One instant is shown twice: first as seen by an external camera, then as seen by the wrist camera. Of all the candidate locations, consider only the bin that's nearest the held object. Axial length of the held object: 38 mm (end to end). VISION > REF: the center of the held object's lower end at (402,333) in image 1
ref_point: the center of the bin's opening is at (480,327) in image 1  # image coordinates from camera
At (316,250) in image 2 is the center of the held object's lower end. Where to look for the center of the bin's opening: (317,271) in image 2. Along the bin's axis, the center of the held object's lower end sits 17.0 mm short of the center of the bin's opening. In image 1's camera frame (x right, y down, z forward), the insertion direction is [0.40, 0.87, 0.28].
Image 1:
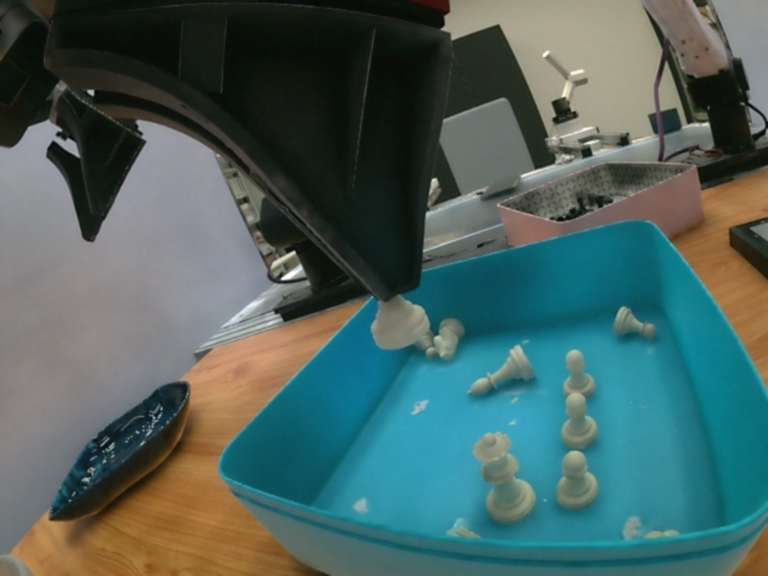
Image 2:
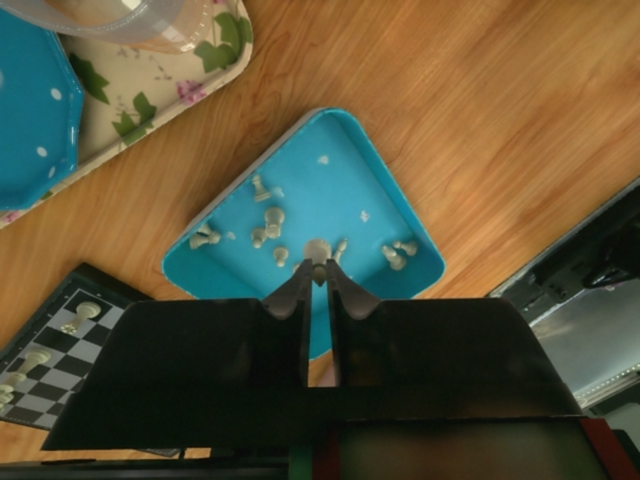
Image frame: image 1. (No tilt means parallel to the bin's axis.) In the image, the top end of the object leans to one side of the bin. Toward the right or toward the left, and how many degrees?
Toward the right, 3°
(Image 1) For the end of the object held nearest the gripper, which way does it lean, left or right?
right
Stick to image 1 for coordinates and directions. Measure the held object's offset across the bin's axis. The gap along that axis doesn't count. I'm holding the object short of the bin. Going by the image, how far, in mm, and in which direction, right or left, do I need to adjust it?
27.8 mm, right
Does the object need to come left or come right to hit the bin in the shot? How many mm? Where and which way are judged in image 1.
Right, 27.8 mm
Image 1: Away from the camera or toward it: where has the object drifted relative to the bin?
Toward it
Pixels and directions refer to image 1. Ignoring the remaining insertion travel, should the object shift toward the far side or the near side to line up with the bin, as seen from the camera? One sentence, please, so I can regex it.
It should shift toward the far side.
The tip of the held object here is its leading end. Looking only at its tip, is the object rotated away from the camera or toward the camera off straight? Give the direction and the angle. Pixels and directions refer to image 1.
Away from the camera, 3°
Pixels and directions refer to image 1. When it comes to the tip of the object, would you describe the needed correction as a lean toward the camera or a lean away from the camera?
Toward
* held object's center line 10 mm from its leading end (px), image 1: (393,309)
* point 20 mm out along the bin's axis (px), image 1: (464,283)
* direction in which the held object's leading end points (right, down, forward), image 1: [0.35, 0.88, 0.33]
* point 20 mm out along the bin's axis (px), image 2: (320,286)
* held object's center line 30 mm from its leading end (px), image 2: (319,277)
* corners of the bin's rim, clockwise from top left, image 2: (152,269), (340,96), (450,272), (305,365)
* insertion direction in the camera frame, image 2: [-0.13, -0.47, 0.87]
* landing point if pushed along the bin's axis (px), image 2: (314,238)
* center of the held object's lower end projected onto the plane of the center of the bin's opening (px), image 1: (420,371)
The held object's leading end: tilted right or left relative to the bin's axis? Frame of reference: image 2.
right
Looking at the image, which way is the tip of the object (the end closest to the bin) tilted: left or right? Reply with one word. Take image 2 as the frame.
right
